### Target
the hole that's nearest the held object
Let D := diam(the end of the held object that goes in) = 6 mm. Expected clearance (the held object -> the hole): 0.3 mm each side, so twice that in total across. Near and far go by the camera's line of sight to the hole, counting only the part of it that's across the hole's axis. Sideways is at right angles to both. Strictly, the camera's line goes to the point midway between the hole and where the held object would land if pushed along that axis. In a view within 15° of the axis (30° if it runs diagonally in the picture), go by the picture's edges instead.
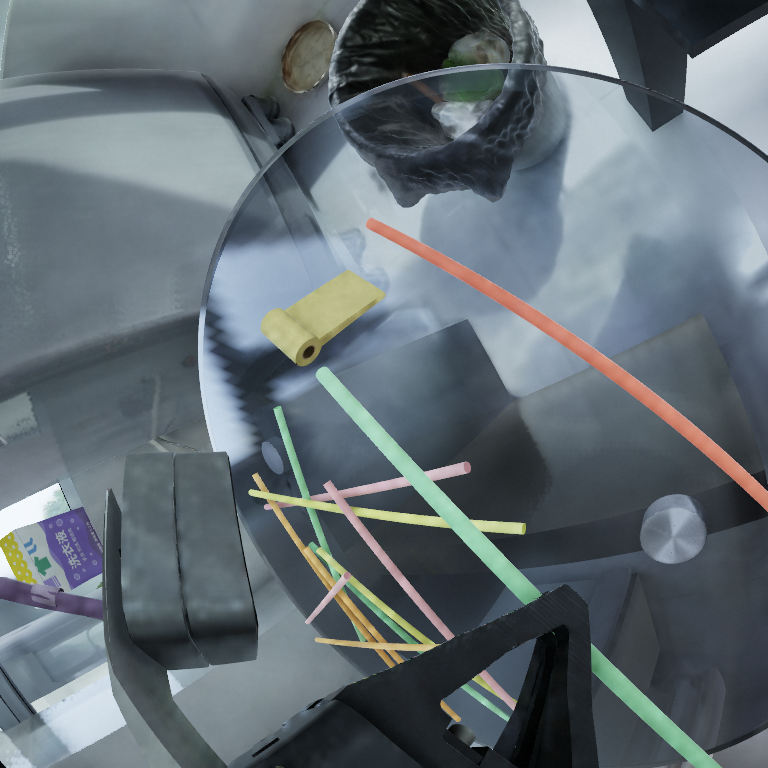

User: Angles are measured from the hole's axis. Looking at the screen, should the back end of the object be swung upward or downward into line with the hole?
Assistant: upward

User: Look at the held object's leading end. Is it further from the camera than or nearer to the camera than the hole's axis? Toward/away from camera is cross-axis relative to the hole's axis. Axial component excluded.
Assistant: nearer

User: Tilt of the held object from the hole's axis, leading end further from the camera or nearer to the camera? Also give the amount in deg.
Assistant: further, 6°

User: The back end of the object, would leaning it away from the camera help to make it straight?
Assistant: Yes
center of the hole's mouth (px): (308, 352)
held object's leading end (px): (321, 372)
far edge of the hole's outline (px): (311, 354)
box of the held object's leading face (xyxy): [315, 366, 328, 378]
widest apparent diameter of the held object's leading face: 15 px
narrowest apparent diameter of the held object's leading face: 9 px
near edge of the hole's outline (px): (305, 349)
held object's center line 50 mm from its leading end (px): (401, 460)
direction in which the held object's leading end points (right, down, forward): [-0.62, -0.61, 0.49]
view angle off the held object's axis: 53°
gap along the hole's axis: 17.9 mm
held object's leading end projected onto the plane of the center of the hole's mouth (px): (294, 349)
